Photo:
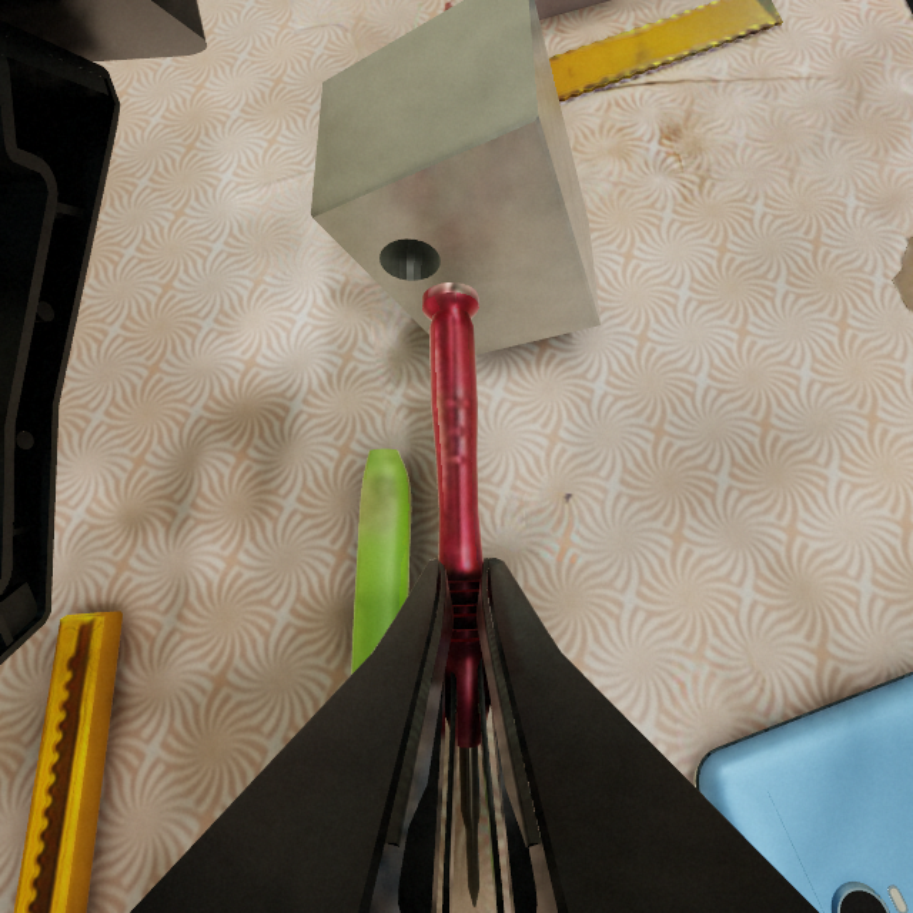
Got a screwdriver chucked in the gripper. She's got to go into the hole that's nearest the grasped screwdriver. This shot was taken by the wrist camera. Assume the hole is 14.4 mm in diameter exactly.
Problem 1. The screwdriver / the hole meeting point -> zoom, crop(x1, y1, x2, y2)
crop(320, 210, 610, 500)
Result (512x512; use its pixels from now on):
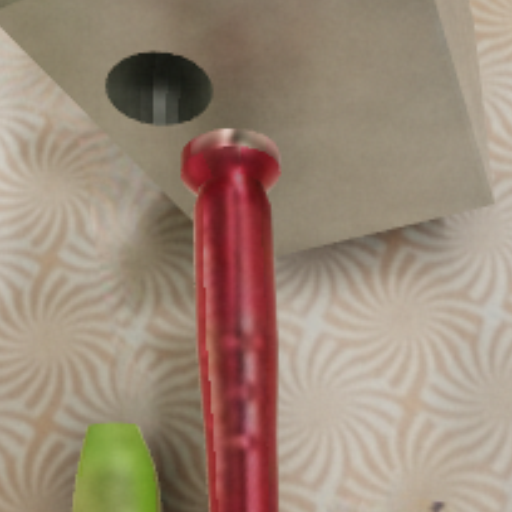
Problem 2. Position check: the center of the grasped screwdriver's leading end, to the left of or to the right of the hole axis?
Right
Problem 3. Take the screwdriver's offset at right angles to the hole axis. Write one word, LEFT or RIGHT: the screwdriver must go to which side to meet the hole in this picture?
LEFT
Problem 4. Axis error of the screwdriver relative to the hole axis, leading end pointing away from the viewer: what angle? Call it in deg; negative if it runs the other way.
-2.7
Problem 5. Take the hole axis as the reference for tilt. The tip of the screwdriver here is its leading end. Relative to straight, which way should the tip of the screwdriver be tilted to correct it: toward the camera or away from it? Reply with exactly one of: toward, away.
away
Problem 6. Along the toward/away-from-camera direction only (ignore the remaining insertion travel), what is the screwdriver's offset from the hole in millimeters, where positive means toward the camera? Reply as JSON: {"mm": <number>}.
{"mm": -1.6}
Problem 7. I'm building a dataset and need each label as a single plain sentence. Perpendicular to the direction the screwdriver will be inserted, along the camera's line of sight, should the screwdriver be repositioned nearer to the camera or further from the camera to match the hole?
It should be repositioned nearer to the camera.
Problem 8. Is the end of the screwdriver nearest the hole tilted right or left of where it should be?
left
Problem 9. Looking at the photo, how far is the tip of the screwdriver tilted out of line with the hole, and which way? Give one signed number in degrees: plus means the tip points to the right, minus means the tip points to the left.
-1.5°
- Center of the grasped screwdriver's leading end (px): [229, 151]
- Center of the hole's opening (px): [159, 90]
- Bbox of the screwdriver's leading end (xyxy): [180, 121, 279, 178]
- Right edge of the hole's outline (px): [212, 92]
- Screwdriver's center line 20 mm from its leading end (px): [235, 289]
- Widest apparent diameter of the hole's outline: 108 px
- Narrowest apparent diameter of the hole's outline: 73 px
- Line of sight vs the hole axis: 50.9°
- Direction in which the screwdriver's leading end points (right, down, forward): [-0.04, -0.97, 0.23]
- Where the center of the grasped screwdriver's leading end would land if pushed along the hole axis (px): [229, 100]
